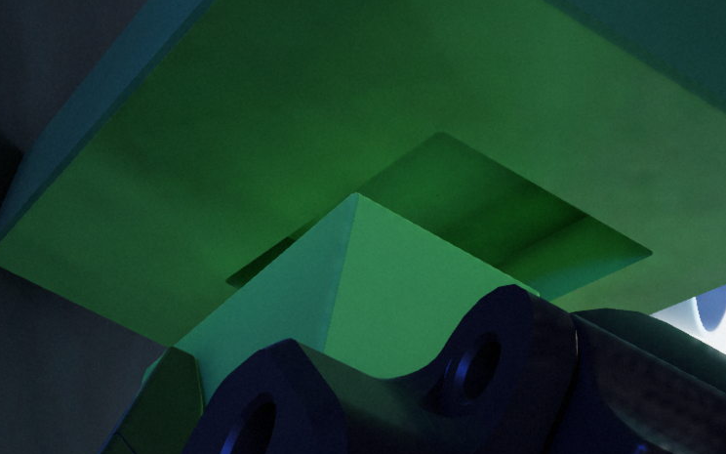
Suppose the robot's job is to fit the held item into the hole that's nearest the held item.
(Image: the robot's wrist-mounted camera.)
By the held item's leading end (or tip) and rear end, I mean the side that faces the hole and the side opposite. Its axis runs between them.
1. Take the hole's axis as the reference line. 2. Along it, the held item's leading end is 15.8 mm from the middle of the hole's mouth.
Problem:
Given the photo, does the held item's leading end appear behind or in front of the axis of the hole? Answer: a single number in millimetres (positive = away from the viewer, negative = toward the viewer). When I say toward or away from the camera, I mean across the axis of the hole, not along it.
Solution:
-4
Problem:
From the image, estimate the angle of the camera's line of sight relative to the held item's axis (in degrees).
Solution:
58
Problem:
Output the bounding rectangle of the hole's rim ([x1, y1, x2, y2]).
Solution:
[223, 129, 656, 370]
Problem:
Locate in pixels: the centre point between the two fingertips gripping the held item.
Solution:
x=250, y=417
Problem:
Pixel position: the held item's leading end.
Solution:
x=325, y=333
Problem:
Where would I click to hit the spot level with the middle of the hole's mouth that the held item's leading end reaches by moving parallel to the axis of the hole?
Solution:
x=355, y=237
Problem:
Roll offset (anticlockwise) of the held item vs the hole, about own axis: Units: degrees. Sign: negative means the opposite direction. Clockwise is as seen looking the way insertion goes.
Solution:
-1
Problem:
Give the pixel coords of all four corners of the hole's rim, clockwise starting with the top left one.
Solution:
x=223, y=281, x=440, y=129, x=656, y=253, x=398, y=370
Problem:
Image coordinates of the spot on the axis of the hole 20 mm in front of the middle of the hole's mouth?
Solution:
x=380, y=390
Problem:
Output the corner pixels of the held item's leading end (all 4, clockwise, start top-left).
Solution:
x=144, y=367, x=355, y=187, x=542, y=291, x=303, y=442
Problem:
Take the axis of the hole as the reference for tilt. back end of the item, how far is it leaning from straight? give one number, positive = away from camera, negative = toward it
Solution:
-8°
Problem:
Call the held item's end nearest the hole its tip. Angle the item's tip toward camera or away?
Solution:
toward
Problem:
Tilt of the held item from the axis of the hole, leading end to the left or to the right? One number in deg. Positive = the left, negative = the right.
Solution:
4
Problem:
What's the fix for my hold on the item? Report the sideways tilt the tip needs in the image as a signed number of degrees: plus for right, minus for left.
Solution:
4°
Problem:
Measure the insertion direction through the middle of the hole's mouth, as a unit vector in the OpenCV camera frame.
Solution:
[0.29, -0.86, 0.42]
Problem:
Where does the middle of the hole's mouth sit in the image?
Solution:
x=416, y=268
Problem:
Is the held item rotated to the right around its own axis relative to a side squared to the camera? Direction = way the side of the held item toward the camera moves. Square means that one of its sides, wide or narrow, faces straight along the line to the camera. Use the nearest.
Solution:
Yes
